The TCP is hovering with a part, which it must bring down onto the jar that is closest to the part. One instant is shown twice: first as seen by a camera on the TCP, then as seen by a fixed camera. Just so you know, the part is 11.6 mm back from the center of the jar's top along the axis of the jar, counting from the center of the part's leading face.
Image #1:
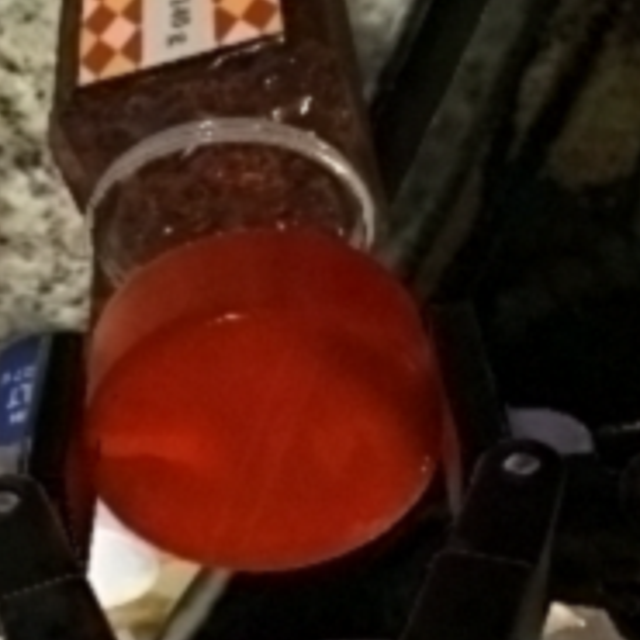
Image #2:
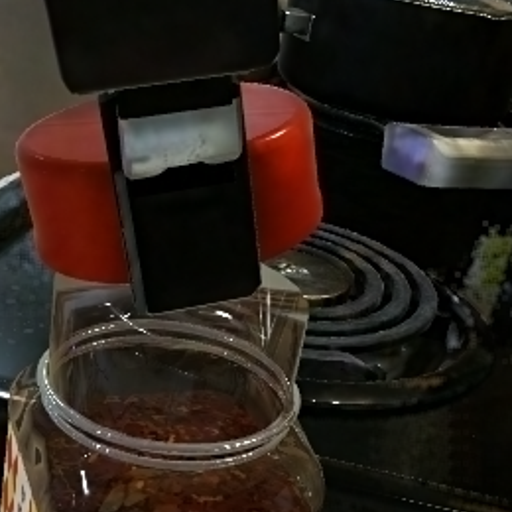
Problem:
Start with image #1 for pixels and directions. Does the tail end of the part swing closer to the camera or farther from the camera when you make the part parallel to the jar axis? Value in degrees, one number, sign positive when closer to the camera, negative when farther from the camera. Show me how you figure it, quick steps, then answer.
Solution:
If it were straight, the part would be seen about 54° from end-on
It's seen about 37° from end-on
Its tail end leans 54 - 37 = 17° closer to the camera, so its leading end points farther from the camera
Answer: -17

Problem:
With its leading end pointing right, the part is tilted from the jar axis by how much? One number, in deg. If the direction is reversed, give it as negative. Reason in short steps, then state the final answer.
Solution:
Leading end at (258, 368)
20 mm back along its center line: (263, 446)
If it were straight, that would be at (266, 469)
The difference has a component of 1.4 px left
At about 6.48 px/mm, that's 1.4 / 6.48 = 0.2 mm
Its tail end leans asin(0.2 / 20) = 1° that way, so its leading end points right
Answer: 1

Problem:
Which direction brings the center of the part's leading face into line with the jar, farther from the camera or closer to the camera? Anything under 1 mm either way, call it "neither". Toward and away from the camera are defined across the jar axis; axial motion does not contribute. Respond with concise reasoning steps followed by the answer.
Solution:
Image #1: leading end at (258, 368), jar at (234, 324)
Image #2: leading end at (181, 226), jar at (184, 287)
Let g be the gap along the axis, d the offset away from image #1's camera, and s the offset to the right in image #1
s ≈ 3.4 mm
In image #1 it looks 7.7 mm out along the axis: 0.78 g + 0.62 d - 0.01 s = 7.7
In image #2 it looks -2.6 mm across the axis (right is positive): 0.99 d - 0.12 s = -2.6
Solving: g = 11.7 mm, d = -2.2 mm
Answer: farther
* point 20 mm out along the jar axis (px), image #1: (241, 418)
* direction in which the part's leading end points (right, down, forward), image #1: [-0.02, -0.37, 0.93]
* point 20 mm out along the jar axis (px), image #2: (199, 193)
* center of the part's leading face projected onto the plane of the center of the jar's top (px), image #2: (173, 279)
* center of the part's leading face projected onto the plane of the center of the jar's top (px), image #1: (254, 315)
